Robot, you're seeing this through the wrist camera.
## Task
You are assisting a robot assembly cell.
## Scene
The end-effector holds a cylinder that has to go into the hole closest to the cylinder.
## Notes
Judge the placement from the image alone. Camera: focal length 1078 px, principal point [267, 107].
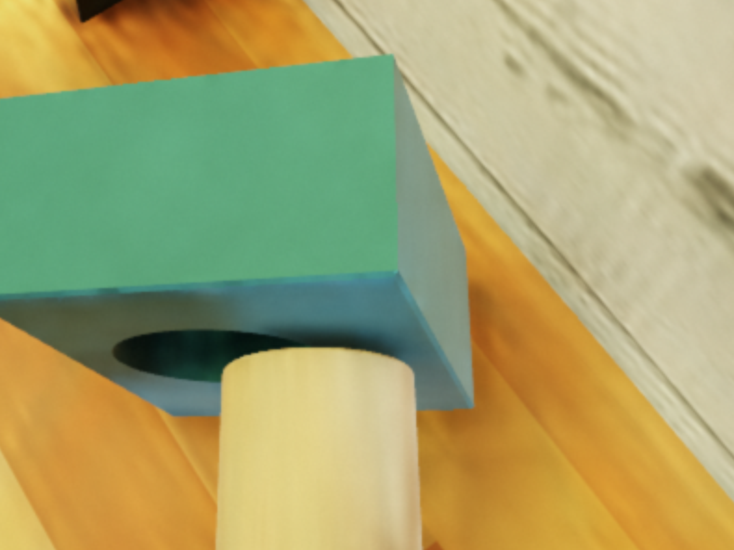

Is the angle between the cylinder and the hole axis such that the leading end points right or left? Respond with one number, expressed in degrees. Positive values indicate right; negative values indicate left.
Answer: -1
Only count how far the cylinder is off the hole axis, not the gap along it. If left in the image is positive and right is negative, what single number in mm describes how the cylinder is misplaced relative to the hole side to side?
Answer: -15.3 mm
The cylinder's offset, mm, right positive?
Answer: 15.3 mm
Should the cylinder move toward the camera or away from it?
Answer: away
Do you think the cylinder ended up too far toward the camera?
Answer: Yes
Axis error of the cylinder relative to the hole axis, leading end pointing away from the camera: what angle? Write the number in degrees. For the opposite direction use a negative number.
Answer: 1
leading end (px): [317, 371]
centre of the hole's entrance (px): [218, 358]
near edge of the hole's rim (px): [214, 329]
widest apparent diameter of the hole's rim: 213 px
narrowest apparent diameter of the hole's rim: 52 px
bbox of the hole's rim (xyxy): [112, 329, 324, 382]
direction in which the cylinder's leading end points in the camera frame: [0.02, -0.88, 0.47]
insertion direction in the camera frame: [0.03, -0.89, 0.45]
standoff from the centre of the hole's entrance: 2.9 mm
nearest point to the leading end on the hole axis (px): [217, 377]
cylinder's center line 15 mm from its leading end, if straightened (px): [316, 475]
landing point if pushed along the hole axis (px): [317, 352]
